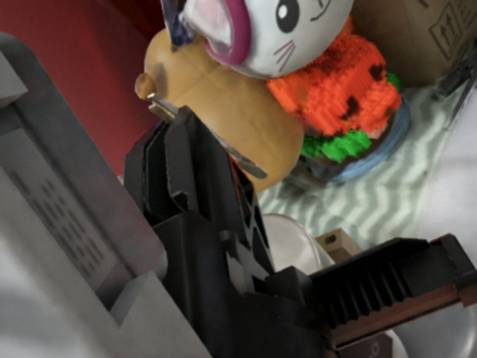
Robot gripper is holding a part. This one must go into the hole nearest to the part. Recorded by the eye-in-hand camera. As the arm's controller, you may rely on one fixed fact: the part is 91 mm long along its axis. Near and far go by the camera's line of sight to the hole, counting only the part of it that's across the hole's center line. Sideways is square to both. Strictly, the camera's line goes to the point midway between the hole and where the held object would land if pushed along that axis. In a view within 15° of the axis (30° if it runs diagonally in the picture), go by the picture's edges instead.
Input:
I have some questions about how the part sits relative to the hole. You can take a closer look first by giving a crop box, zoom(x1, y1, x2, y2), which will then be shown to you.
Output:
zoom(210, 120, 390, 300)
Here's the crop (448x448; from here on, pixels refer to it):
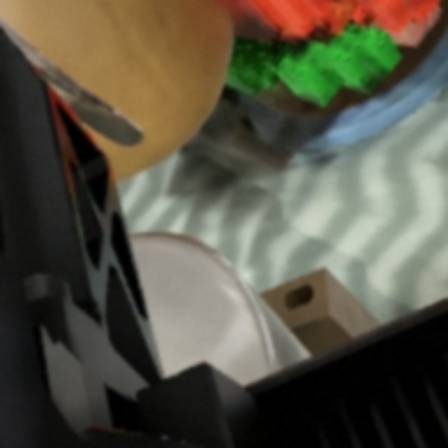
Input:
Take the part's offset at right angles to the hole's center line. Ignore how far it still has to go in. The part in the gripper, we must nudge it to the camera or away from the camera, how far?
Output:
Away from the camera, 4 mm.
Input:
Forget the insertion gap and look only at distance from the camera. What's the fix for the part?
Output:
Move it away from the camera.
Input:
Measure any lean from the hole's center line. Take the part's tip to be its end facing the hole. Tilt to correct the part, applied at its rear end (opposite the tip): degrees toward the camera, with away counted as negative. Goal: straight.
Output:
-27.7°
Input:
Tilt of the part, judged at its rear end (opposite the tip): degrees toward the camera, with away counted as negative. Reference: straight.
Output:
27.7°
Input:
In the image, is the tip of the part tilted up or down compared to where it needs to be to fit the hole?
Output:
up
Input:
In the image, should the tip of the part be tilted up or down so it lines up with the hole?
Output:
down
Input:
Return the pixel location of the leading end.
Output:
[136, 140]
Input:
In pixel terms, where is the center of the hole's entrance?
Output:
[299, 297]
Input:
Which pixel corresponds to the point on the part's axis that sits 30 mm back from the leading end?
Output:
[67, 94]
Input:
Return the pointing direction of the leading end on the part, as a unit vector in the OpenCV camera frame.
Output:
[0.45, 0.27, 0.85]
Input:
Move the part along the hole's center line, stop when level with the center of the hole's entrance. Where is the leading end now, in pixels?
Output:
[308, 304]
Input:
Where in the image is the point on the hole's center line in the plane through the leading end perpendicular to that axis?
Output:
[128, 134]
